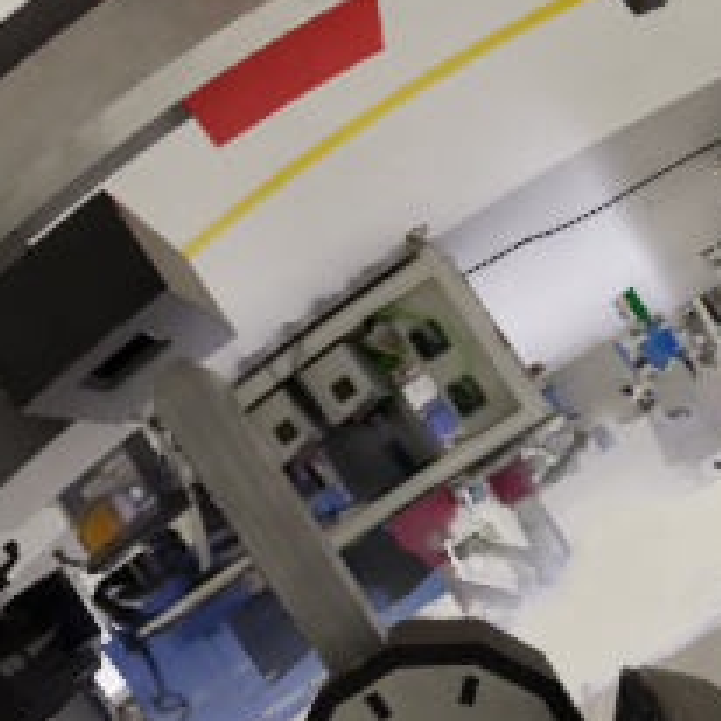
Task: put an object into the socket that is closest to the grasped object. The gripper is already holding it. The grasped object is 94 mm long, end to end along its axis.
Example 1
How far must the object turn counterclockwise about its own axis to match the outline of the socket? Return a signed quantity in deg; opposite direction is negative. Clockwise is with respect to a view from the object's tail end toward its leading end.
-0.8
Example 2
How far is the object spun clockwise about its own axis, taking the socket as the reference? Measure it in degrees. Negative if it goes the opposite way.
-0.8
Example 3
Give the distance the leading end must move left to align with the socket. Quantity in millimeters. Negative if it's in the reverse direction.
5.5
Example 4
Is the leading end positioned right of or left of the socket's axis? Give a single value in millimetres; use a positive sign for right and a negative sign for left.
5.5
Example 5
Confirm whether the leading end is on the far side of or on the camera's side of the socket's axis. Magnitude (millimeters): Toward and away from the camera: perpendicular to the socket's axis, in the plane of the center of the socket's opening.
Camera's side, 8.8 mm
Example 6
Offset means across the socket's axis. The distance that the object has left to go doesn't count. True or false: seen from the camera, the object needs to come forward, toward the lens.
False
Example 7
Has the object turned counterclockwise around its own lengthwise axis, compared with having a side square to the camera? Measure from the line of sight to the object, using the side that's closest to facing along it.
Yes
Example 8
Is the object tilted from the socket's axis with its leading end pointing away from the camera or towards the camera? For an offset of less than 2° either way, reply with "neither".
neither
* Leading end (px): [173, 367]
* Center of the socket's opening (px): [125, 362]
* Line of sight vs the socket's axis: 71.1°
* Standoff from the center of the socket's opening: 7.9 mm
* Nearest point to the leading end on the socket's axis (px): [151, 402]
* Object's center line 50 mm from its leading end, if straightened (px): [365, 651]
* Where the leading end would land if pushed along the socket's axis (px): [145, 325]
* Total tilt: 0.8°
